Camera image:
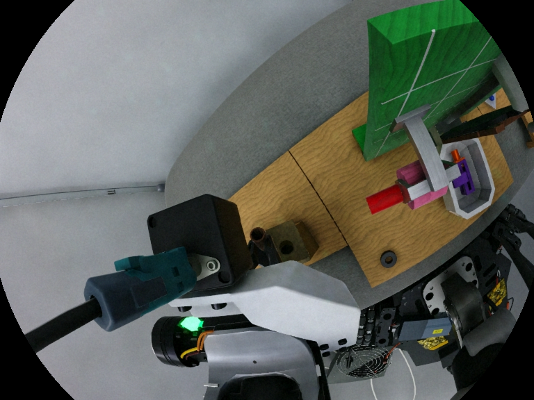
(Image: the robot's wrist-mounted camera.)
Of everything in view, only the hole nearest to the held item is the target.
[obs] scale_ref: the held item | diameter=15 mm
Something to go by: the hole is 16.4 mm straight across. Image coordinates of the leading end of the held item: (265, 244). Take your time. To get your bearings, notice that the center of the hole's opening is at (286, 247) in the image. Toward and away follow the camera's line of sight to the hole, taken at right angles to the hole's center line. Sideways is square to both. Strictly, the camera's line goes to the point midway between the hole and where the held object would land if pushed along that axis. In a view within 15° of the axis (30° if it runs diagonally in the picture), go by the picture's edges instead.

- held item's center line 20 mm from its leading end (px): (260, 238)
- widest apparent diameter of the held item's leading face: 14 px
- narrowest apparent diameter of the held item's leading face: 13 px
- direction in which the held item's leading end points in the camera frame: [0.24, 0.52, 0.82]
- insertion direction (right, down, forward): [0.19, 0.49, 0.85]
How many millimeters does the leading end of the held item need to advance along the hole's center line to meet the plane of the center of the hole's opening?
Can't tell exactly from this far: probably 4 to 27 mm. A closer look would help.
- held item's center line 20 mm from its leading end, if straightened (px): (261, 238)
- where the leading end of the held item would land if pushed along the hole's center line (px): (267, 247)
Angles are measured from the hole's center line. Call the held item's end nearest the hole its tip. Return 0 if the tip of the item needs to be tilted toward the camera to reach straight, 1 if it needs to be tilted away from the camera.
1
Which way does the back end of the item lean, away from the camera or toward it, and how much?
Away from the camera, 3 degrees.
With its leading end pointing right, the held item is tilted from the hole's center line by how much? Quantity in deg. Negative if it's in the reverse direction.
+1
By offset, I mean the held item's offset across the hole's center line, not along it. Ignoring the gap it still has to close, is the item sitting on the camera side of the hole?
No
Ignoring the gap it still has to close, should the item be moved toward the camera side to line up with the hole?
Yes
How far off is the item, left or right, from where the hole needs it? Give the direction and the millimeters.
18.9 mm left
